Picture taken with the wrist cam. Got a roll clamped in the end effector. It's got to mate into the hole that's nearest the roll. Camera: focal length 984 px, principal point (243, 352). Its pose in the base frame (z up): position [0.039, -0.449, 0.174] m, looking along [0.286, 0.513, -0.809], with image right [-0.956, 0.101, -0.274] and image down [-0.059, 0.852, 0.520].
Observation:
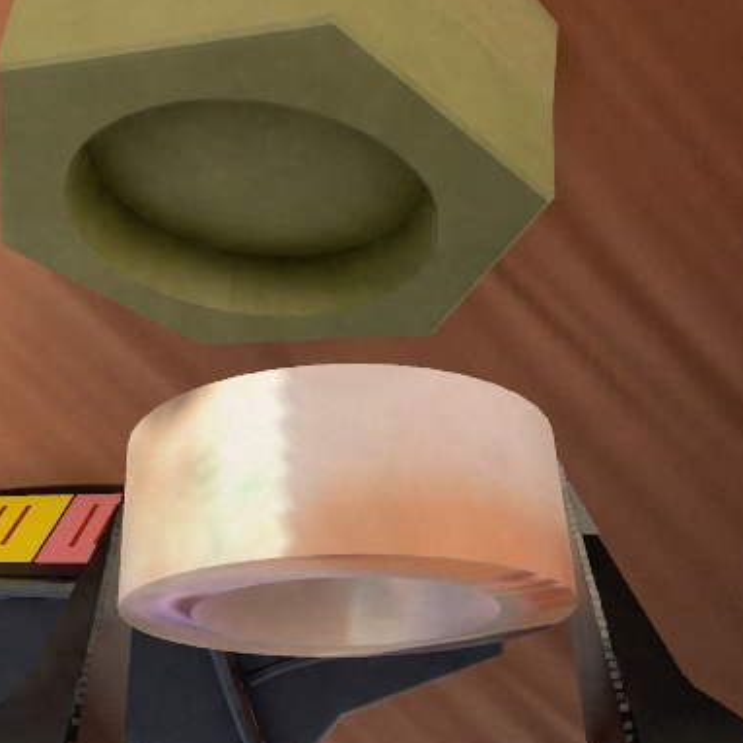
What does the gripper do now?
Tilt the roll's back end 7° to the left, pivoting on its leading end. Move the roll 14.2 mm to the left and 1.6 mm further from the camera. Then slide it straight in.
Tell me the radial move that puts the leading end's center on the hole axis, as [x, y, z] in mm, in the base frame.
[14.2, -1.1, 1.8]
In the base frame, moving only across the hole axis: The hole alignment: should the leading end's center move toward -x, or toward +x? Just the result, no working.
+x
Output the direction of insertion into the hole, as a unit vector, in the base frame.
[0.06, -0.52, -0.85]
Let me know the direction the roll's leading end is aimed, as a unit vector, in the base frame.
[0.18, -0.52, -0.83]
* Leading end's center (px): (336, 456)
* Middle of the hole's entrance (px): (249, 225)
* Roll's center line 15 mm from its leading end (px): (342, 582)
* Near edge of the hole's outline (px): (252, 99)
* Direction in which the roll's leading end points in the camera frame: [0.01, -0.89, 0.46]
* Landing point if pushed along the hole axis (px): (355, 229)
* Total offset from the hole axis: 14.3 mm
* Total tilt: 7°
